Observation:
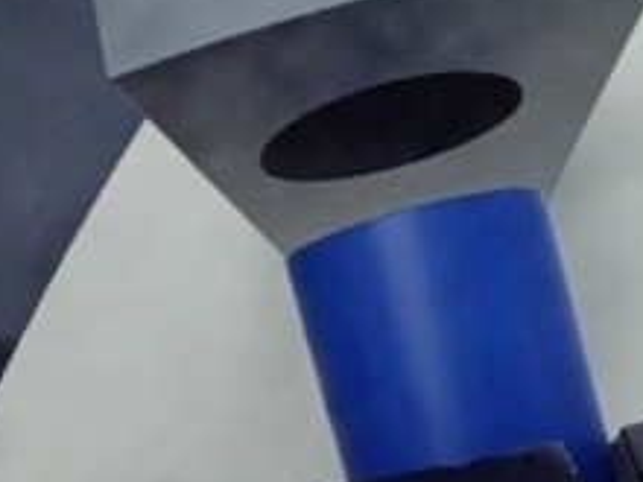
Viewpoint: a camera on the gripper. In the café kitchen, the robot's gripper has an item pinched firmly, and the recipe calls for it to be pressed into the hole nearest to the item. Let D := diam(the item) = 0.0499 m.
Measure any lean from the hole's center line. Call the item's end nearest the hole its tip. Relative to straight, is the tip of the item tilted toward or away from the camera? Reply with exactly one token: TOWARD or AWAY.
TOWARD
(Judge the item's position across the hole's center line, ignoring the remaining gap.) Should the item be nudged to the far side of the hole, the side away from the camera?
Yes
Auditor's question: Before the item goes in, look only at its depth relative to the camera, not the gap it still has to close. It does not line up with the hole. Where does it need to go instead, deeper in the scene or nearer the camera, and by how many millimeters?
Deeper in the scene, 5 mm
